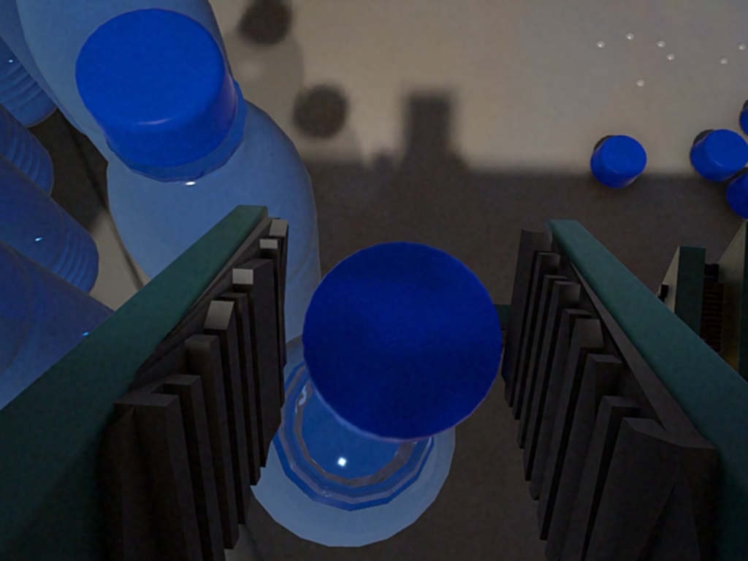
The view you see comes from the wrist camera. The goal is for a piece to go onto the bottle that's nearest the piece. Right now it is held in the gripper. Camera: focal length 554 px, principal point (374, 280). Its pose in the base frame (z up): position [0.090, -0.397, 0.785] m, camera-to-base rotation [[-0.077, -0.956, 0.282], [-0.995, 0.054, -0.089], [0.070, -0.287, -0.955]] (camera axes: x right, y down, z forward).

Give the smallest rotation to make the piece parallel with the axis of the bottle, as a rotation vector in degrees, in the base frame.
[1, 0, 0]
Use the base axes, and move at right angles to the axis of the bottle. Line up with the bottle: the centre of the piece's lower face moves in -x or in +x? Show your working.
Move right ≈ -5.7 mm, along [-0.08, -1.00, 0.00]
Move down in the image ≈ 10.5 mm, along [-1.00, 0.08, 0.00]
x: -5.7 × -0.08 + 10.5 × -1.0 = -10.0 mm
Answer: -x
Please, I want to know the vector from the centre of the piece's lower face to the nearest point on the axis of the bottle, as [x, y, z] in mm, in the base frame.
[-10.1, 6.4, 0.0]
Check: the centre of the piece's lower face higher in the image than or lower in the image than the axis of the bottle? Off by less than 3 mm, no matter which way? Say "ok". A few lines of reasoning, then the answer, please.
Lower end at (395, 349), bottle at (358, 418)
Gap along the axis ≈ 5.5 mm
Pushed straight on, it lands at (392, 355)
Its miss has a component of 63.7 px up in the image
Scale that way ≈ 6.04 px/mm
Offset = 63.7 / 6.04 = 10.5 mm
Answer: Higher
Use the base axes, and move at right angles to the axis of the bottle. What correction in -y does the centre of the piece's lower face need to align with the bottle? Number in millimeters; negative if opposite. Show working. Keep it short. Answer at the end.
Move right ≈ -5.7 mm, along [-0.08, -1.00, 0.00]
Move down in the image ≈ 10.5 mm, along [-1.00, 0.08, 0.00]
y: -5.7 × -1.0 + 10.5 × 0.08 = 6.5 mm
Answer: -6.5
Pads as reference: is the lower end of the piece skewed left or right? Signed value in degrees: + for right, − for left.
-4
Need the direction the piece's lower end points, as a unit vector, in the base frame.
[0.00, -0.02, -1.00]
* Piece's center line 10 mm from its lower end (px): (401, 338)
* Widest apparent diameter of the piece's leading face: 182 px
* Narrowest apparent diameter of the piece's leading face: 177 px
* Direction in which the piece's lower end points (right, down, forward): [-0.05, 0.29, 0.96]
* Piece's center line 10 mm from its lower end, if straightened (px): (402, 337)
